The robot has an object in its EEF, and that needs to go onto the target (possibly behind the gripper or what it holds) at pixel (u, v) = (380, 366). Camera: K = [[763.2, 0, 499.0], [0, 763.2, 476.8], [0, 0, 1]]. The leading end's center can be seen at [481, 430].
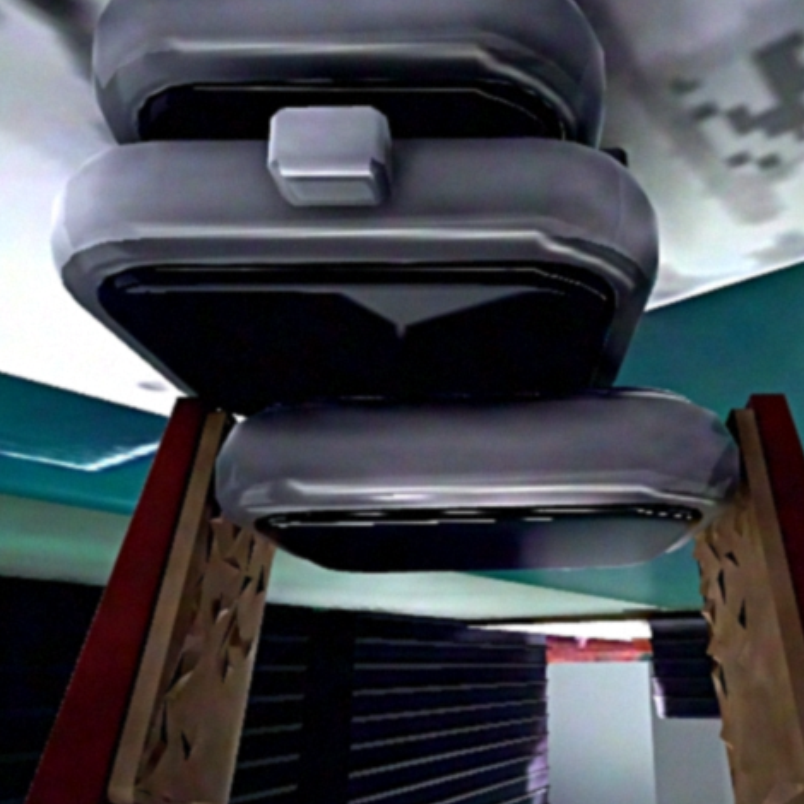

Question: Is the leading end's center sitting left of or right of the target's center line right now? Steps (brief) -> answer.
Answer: Leading end at [481, 430], target at [380, 366]
Gap along the axis ≈ 2.3 mm
Pushed straight on, it lands at [481, 411]
Its miss has a component of 100.6 px right
Scale that way ≈ 9.31 px/mm
Offset = 100.6 / 9.31 = 10.8 mm
=> Right

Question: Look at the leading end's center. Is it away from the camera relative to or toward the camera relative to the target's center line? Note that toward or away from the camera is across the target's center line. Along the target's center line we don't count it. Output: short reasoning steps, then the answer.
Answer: Leading end at [481, 430], target at [380, 366]
Gap along the axis ≈ 2.3 mm
Pushed straight on, it lands at [481, 411]
Its miss has a component of 43.0 px away from the camera
Scale that way ≈ 3.25 px/mm
Offset = 43.0 / 3.25 = 13.2 mm
=> Away

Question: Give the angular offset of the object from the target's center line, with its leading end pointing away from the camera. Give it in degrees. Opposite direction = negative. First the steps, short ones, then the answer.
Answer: If it were straight, the object would be seen about 73° from end-on
It's seen about 72° from end-on
Its tail end leans 73 - 72 = 1° toward the camera, so its leading end points away from the camera
=> 1

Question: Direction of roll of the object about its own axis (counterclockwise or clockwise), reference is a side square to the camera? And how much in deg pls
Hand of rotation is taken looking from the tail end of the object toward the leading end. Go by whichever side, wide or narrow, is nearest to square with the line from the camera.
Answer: Counterclockwise, 2°

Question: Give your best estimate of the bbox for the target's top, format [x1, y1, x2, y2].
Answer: [50, 269, 636, 425]

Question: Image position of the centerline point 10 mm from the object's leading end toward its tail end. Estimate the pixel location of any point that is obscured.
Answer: [482, 515]

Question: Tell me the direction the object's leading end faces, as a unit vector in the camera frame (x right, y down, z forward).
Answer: [-0.02, -0.97, 0.25]

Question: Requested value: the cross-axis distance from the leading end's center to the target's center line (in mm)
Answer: 17.1 mm
